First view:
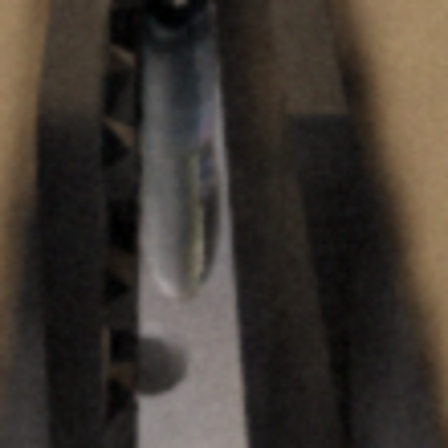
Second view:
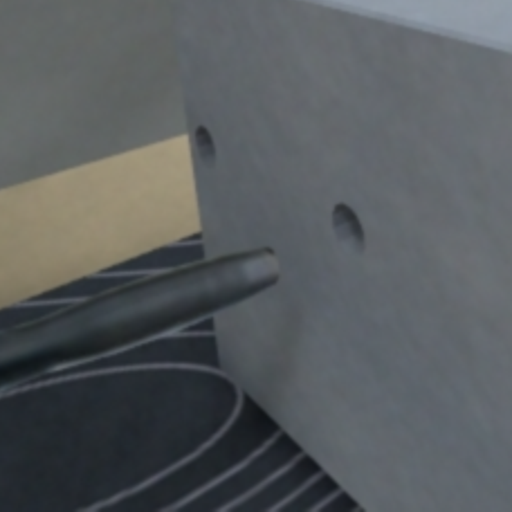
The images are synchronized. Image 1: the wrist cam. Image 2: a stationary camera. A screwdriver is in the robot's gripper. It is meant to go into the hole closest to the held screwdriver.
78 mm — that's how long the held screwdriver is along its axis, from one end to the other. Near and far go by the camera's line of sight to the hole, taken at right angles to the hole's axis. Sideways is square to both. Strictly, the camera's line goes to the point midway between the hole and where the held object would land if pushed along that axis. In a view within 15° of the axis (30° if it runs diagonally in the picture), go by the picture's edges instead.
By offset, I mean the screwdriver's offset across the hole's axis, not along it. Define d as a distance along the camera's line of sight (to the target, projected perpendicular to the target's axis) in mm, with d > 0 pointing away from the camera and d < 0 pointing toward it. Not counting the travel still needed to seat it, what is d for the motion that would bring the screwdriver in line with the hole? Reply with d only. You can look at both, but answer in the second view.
-4.4
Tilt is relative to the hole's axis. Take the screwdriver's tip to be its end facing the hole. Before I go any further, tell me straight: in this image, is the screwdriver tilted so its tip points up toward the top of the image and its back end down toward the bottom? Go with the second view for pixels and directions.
No
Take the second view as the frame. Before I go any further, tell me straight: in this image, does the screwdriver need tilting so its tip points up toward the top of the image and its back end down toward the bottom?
Yes
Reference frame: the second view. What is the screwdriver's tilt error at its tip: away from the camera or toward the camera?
The tip is off by 6° away from the camera.
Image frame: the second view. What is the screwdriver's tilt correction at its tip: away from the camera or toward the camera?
The tip needs 6° toward the camera.
